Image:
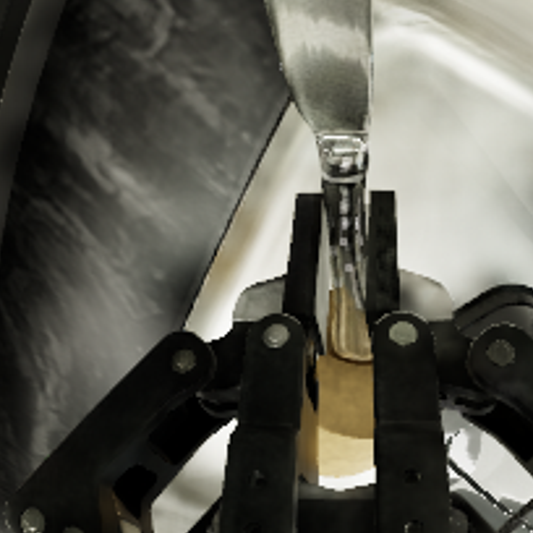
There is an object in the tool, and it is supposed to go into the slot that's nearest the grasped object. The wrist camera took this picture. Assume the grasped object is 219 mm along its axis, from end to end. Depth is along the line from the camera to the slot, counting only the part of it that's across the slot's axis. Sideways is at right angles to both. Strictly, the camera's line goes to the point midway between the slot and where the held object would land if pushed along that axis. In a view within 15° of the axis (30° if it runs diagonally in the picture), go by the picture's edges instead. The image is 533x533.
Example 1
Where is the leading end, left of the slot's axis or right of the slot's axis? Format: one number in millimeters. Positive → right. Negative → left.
3.4
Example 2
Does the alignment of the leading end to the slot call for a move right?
no
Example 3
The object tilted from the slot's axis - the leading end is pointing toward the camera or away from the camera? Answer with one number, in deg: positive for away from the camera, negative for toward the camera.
16
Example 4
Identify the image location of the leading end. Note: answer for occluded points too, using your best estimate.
[363, 358]
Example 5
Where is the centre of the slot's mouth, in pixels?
[354, 357]
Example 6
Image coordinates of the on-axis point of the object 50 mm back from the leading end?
[355, 298]
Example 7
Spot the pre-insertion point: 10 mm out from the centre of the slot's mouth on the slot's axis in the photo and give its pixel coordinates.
[361, 344]
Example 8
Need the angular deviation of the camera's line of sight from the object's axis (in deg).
24°
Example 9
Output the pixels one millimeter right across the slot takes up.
2.4
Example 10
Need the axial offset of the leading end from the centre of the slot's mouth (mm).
1.7 mm
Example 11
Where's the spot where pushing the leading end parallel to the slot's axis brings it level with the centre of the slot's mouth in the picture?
[362, 361]
